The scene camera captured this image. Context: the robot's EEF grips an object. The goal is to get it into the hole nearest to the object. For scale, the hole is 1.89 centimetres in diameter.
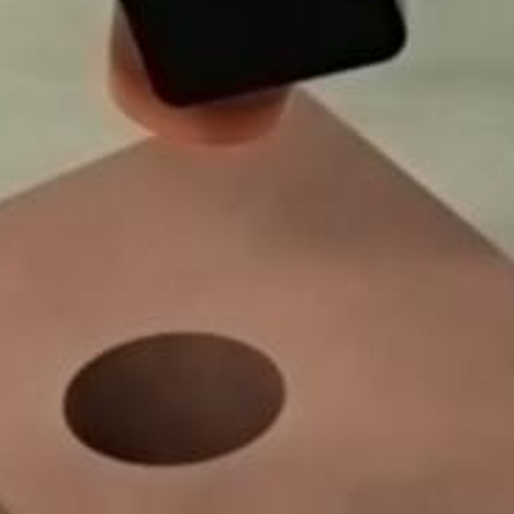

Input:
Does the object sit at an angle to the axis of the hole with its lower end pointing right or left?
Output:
left

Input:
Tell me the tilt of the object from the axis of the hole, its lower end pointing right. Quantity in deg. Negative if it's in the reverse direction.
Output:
-15

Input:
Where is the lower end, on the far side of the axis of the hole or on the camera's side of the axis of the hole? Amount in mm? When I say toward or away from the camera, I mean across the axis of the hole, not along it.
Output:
far side, 10 mm

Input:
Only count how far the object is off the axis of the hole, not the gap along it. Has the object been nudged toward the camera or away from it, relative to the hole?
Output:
Away from it
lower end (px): (195, 93)
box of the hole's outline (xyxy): [62, 332, 286, 466]
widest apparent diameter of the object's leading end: 189 px
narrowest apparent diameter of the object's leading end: 105 px
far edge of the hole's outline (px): (168, 333)
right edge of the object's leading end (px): (288, 104)
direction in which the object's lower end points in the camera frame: [-0.17, 0.79, 0.59]
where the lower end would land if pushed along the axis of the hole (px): (217, 324)
